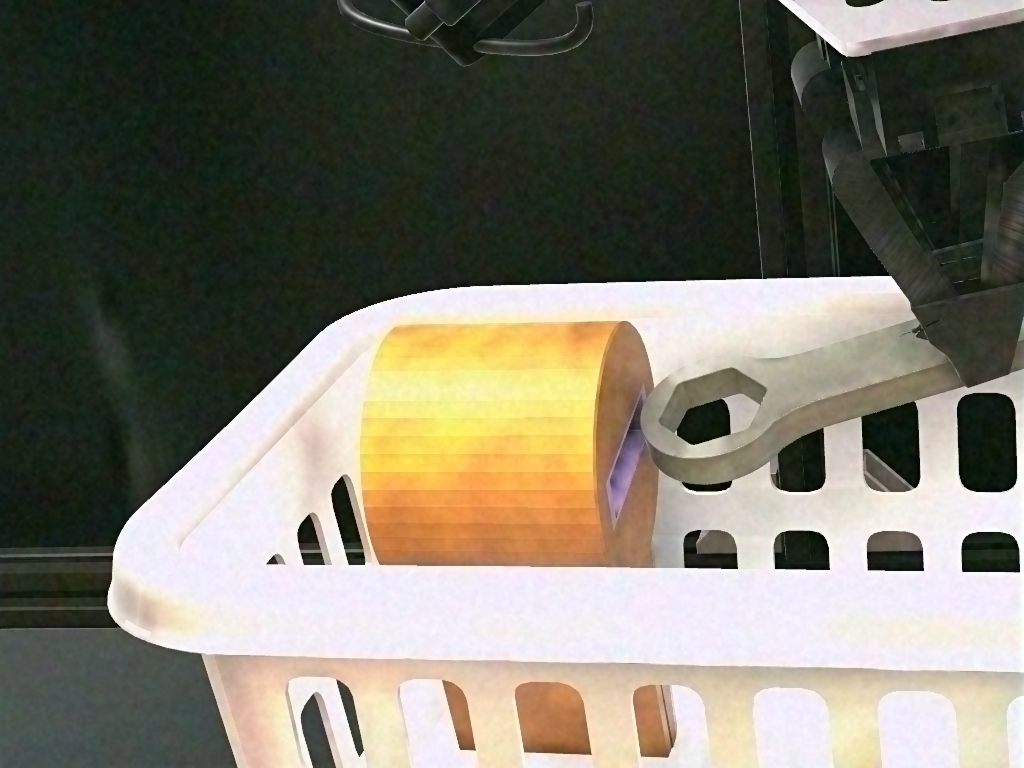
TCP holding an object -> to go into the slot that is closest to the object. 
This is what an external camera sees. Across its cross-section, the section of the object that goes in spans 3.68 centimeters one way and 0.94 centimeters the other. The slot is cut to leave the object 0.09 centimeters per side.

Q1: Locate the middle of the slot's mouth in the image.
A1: (629, 454)
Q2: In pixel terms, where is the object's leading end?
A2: (645, 439)
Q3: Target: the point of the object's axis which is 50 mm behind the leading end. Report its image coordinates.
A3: (841, 382)
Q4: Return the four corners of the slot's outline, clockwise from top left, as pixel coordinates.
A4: (641, 393), (647, 431), (616, 518), (609, 479)
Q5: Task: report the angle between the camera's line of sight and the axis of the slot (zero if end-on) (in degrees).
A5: 76 degrees
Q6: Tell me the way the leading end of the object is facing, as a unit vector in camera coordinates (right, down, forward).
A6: [-0.95, 0.28, 0.13]
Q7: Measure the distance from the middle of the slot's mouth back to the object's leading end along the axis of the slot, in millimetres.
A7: 2 mm
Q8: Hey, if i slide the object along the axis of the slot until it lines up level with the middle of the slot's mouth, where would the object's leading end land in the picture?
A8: (637, 439)
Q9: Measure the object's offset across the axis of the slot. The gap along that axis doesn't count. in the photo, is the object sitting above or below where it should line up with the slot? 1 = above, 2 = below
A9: 1
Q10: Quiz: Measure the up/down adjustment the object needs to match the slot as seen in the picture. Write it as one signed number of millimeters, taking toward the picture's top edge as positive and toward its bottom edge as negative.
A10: -4 mm
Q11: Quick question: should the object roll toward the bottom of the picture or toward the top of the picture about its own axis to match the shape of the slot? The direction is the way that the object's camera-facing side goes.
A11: up
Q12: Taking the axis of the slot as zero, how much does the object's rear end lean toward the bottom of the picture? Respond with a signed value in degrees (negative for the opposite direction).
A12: -16
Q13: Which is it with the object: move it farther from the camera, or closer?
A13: Move it closer to the camera, 8 mm.
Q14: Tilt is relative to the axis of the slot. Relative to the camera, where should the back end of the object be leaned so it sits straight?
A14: Toward the camera
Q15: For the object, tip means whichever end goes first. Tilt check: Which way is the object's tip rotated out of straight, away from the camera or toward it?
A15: The tip is rotated 8° toward the camera.
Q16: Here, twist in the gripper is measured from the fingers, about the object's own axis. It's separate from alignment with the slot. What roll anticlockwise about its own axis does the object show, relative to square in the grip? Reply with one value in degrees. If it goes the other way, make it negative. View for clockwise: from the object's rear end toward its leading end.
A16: 11
